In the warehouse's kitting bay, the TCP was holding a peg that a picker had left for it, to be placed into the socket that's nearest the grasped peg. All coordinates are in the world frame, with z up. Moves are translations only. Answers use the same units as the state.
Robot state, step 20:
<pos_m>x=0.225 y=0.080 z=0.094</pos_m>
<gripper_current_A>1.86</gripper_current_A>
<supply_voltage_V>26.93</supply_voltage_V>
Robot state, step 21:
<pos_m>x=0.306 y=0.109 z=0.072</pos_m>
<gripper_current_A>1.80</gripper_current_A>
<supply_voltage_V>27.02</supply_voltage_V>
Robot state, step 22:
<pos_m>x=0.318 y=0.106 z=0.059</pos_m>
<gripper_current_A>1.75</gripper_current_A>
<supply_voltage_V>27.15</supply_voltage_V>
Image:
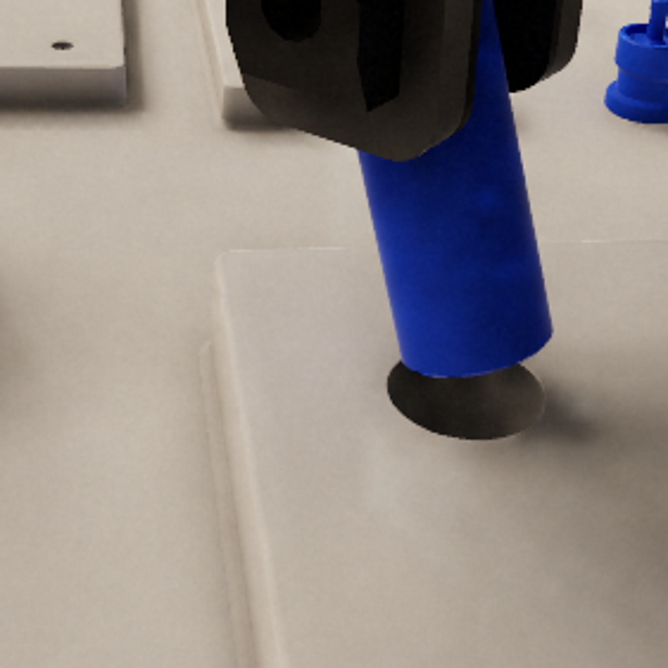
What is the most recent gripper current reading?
1.75 A
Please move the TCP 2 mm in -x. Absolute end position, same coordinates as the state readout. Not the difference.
x=0.316 y=0.106 z=0.059
